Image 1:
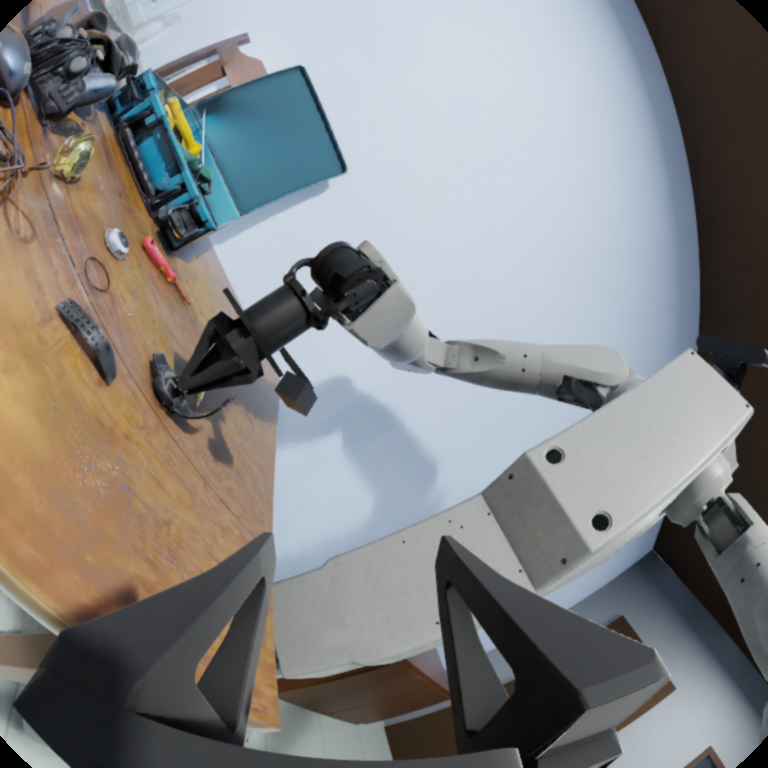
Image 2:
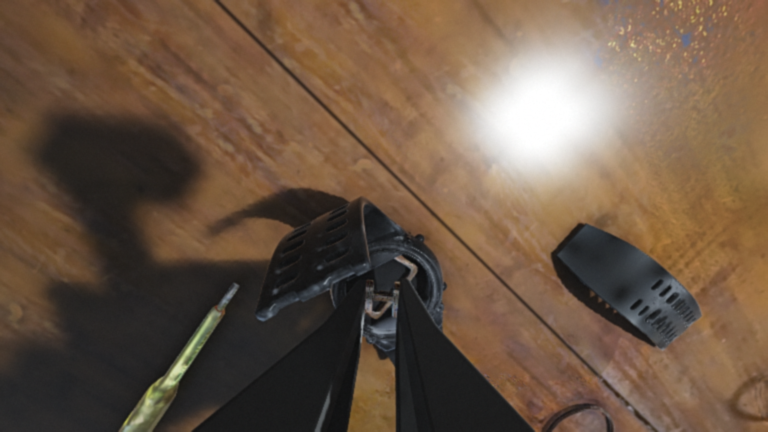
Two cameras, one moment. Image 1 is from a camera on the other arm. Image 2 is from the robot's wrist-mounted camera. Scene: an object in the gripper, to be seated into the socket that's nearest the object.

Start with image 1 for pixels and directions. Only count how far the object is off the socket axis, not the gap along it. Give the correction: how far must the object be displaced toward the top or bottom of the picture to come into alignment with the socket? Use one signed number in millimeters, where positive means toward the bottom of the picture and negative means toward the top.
-4.2 mm
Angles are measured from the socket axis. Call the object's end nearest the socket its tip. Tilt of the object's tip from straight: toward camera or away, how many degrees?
Toward, 8°
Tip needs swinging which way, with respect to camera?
Away from the camera.
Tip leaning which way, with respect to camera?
Toward the camera.
